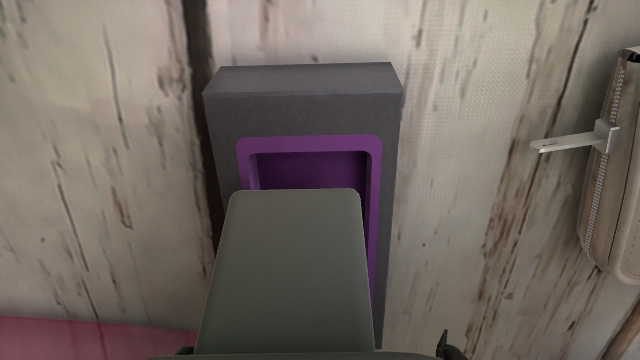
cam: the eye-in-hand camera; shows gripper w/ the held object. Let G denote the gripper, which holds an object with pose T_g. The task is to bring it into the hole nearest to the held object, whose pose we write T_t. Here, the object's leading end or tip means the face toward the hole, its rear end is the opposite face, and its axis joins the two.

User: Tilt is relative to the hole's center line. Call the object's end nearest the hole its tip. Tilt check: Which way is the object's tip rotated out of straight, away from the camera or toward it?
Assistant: The tip is rotated 10° toward the camera.
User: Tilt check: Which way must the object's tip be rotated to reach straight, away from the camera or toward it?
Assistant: The tip must be rotated 10° away from the camera.
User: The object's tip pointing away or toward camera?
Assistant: toward
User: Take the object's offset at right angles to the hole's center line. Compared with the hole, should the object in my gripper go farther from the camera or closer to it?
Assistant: It should go farther from the camera.
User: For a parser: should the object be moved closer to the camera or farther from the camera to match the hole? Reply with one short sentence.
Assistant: It should be moved farther from the camera.
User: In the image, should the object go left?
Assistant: No
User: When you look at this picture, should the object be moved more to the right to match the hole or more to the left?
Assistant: right
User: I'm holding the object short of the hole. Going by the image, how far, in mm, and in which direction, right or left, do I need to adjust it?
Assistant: 4 mm, right
